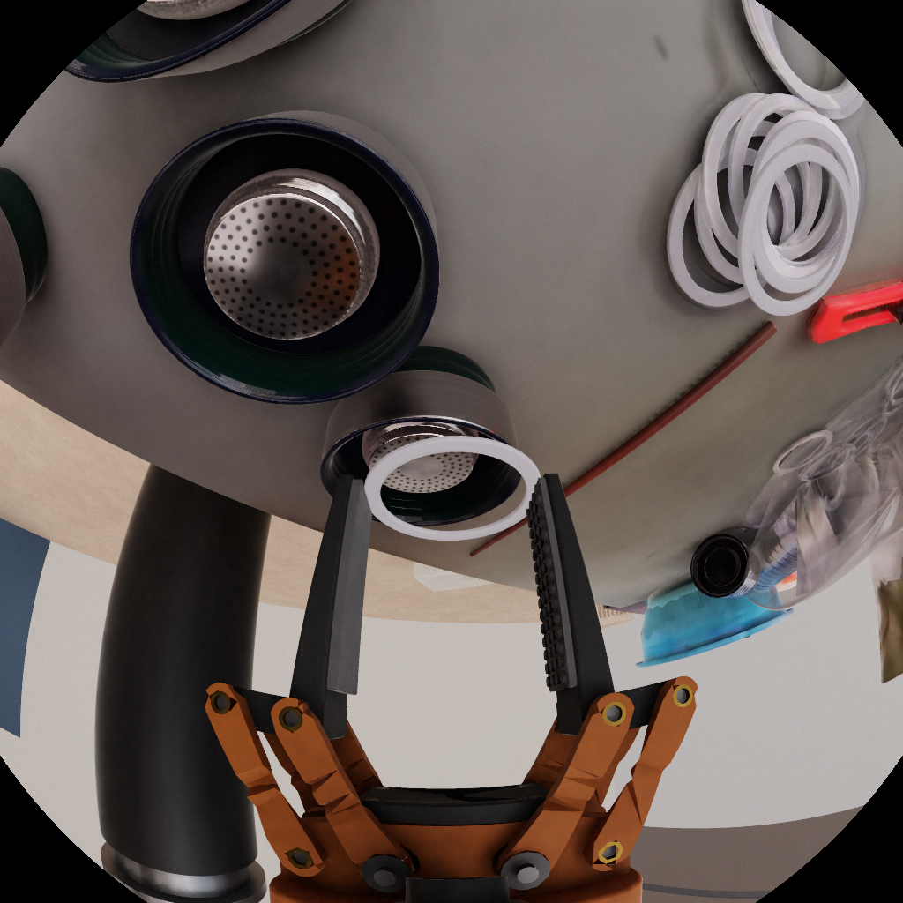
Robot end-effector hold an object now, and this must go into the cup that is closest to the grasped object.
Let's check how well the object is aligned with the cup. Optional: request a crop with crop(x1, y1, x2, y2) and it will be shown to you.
crop(270, 250, 700, 680)
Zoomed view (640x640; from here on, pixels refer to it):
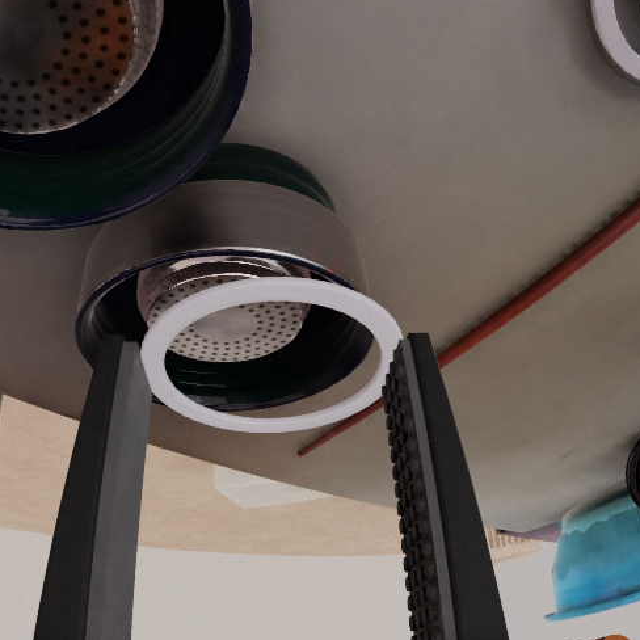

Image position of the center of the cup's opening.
(225, 350)

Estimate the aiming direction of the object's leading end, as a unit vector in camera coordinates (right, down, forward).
[-0.03, -0.76, 0.65]

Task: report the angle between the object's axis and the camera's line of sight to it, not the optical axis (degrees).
56°

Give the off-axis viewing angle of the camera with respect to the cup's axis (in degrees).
59°

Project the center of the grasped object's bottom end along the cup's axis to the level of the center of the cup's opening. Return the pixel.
(271, 349)

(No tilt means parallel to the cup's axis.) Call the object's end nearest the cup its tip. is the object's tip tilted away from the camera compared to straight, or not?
yes

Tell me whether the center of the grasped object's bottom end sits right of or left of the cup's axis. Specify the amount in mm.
right, 10.5 mm

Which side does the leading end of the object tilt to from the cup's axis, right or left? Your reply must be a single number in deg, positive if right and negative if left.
1

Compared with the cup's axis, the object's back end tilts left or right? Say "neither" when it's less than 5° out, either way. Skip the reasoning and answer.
neither
